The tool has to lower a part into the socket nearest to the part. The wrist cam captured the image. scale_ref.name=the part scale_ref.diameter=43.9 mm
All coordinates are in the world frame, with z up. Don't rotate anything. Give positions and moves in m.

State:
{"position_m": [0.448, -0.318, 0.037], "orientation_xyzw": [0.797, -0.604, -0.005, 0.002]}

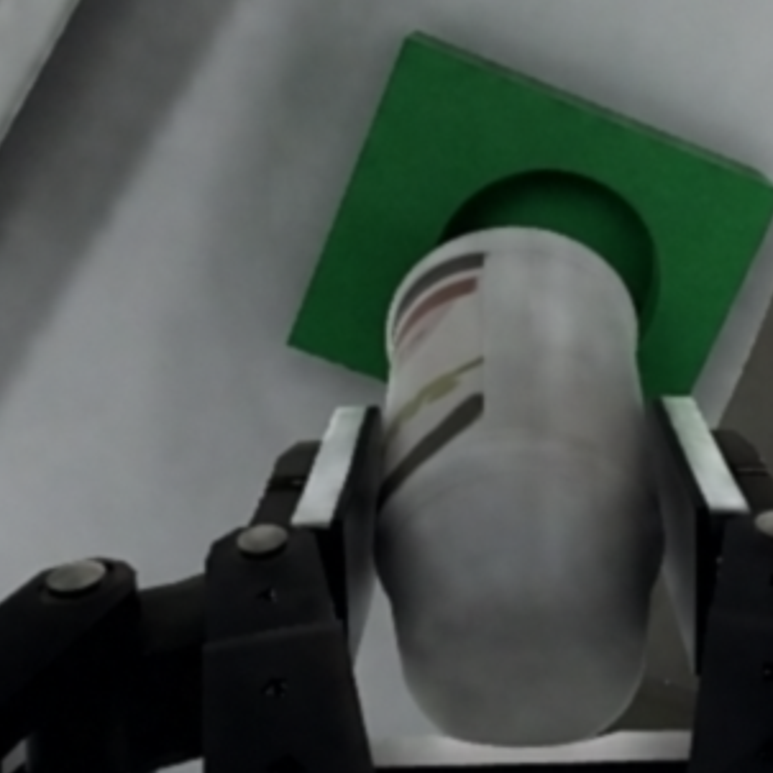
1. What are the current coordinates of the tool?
[0.448, -0.318, 0.037]

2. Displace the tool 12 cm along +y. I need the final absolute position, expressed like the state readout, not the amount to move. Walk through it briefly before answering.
Now at [0.448, -0.318, 0.037]
Move by [0.000, 0.120, 0.000]
x: 0.448 + 0.000 = 0.448
y: -0.318 + 0.120 = -0.198
z: 0.037 + 0.000 = 0.037
Answer: [0.448, -0.198, 0.037]

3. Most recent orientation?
[0.797, -0.604, -0.005, 0.002]
